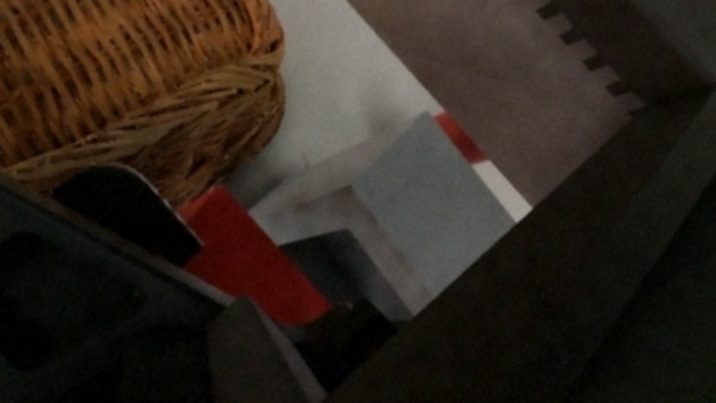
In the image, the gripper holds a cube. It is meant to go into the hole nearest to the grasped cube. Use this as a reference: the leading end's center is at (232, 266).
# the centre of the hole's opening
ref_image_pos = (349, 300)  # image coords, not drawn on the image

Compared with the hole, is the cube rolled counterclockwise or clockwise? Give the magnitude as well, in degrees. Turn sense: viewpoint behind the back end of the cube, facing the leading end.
clockwise, 1°

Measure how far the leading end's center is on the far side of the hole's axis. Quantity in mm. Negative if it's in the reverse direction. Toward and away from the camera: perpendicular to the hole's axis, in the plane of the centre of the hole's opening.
-12.8

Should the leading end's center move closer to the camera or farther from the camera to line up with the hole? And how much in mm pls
farther, 12.8 mm

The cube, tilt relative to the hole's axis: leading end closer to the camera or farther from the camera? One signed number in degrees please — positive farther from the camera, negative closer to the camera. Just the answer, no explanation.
10

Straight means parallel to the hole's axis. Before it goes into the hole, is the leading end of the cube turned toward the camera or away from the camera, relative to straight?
away

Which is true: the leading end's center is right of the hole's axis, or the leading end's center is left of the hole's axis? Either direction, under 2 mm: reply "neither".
left

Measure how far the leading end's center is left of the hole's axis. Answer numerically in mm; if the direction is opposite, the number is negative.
33.2

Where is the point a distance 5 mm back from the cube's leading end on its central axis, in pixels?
(224, 277)

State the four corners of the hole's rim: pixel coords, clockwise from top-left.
(269, 247), (347, 227), (453, 369), (350, 359)

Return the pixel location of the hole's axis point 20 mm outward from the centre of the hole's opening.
(313, 341)

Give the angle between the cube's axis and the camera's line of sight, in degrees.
58°

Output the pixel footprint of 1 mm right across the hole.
3.2

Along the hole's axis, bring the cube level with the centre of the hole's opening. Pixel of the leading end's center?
(289, 213)

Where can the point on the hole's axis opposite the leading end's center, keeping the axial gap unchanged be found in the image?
(296, 361)

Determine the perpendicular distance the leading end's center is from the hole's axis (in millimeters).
35.6 mm
